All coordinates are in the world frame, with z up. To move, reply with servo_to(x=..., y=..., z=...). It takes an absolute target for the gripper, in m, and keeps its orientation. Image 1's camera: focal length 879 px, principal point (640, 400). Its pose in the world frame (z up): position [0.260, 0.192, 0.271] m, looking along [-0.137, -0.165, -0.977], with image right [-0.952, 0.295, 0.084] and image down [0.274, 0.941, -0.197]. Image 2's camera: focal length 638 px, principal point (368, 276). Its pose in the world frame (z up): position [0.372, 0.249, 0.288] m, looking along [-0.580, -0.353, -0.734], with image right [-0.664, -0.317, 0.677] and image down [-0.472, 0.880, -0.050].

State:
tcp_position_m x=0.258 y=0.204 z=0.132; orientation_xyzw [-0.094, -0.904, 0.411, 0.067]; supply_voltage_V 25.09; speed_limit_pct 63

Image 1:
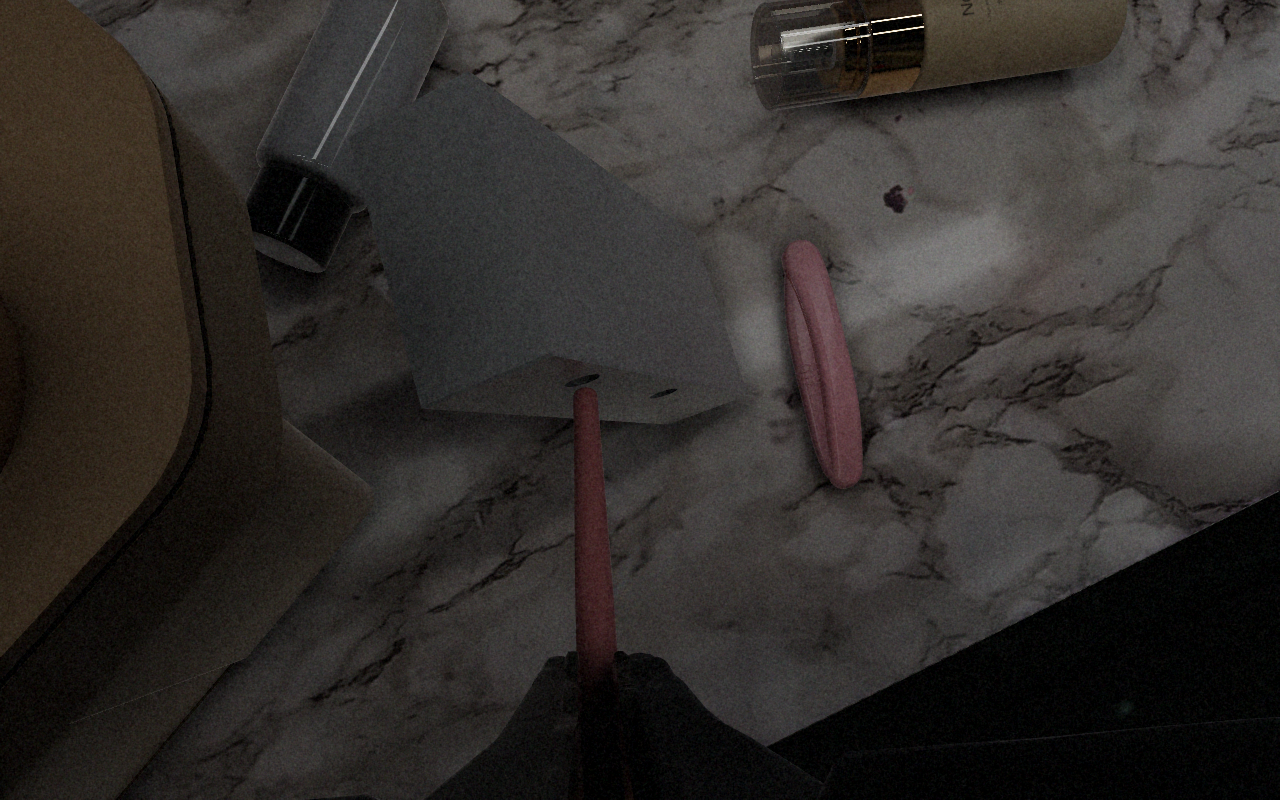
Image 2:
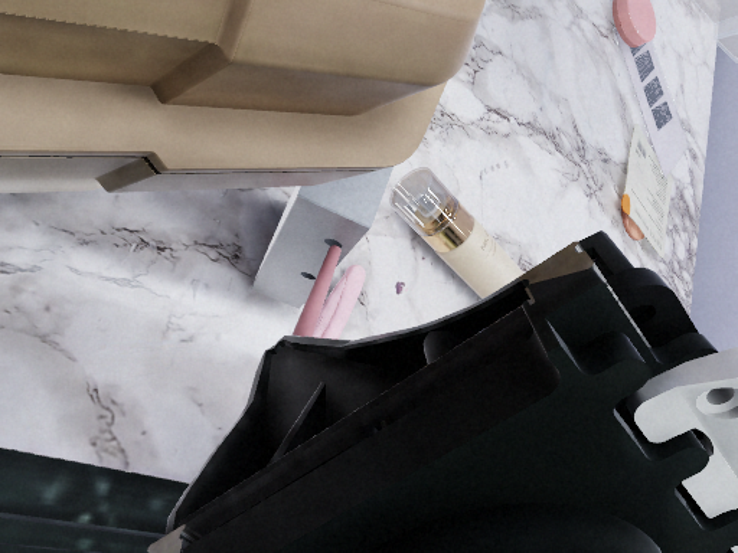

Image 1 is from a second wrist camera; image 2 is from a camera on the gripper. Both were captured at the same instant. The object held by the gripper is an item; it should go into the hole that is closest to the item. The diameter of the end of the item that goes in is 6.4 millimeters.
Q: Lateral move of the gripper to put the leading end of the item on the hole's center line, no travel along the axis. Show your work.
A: Now at x=0.258 y=0.204 z=0.132
Move by x=0.000 y=0.000 z=-0.003
x: 0.258 + 0.000 = 0.258
y: 0.204 + 0.000 = 0.204
z: 0.132 - 0.003 = 0.129
Answer: servo_to(x=0.258, y=0.204, z=0.129)
